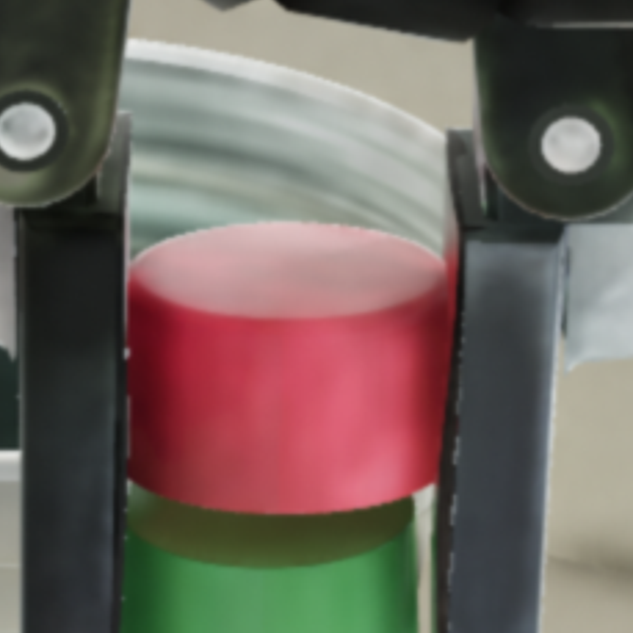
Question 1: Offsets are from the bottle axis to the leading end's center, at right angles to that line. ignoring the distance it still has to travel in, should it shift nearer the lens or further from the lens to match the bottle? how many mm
nearer the lens, 1.2 mm
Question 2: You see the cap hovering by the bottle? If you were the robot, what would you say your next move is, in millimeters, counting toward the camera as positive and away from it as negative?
+1.2 mm
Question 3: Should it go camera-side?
Yes.
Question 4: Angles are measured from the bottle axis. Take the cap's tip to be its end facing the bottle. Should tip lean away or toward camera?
away
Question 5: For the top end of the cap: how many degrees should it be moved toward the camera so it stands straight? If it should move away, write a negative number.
+4°
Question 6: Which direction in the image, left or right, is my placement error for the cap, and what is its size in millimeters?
Right, 1.2 mm
